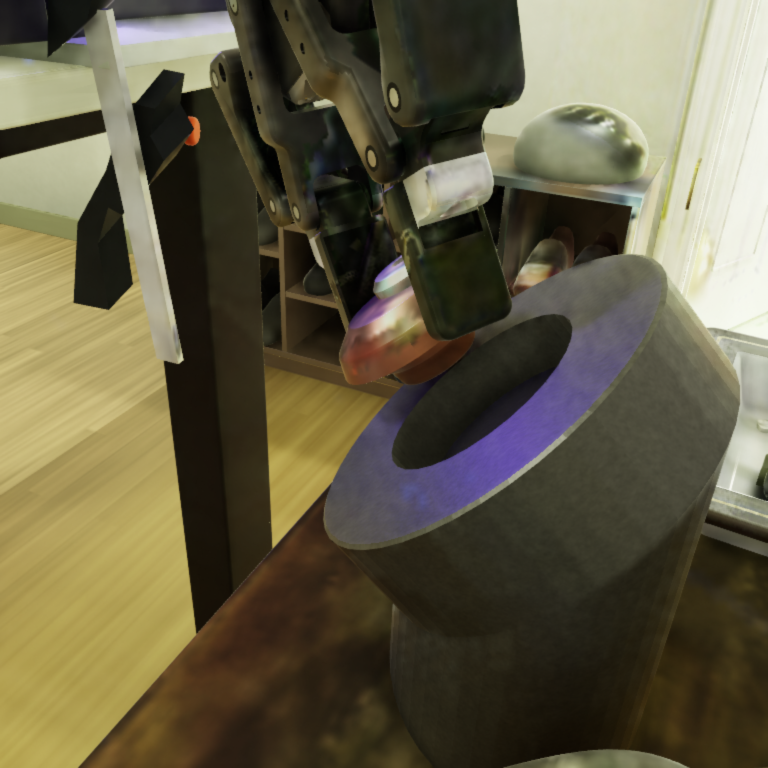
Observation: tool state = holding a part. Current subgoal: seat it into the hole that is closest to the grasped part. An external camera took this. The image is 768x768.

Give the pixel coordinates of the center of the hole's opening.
[477, 388]

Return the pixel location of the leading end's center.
[440, 359]

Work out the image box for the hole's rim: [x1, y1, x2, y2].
[391, 314, 572, 469]

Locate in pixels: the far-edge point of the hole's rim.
[456, 364]

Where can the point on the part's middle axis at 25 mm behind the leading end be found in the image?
[387, 286]

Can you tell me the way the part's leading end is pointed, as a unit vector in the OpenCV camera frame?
[0.58, 0.76, 0.29]

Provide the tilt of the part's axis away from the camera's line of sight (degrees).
72°

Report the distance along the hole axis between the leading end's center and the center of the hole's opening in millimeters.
2 mm

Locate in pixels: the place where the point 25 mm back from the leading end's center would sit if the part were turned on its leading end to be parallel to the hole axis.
[382, 290]

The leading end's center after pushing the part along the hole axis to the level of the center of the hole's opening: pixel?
[445, 364]

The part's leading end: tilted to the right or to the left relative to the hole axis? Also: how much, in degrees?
left, 4°

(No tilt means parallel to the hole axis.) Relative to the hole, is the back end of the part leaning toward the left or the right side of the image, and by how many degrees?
Toward the right side, 4 degrees

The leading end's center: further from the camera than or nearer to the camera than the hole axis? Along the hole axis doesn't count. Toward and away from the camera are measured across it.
further

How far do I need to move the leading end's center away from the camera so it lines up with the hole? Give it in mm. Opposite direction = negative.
-32

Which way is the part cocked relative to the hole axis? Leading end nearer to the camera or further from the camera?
further

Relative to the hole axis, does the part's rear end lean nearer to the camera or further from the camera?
nearer
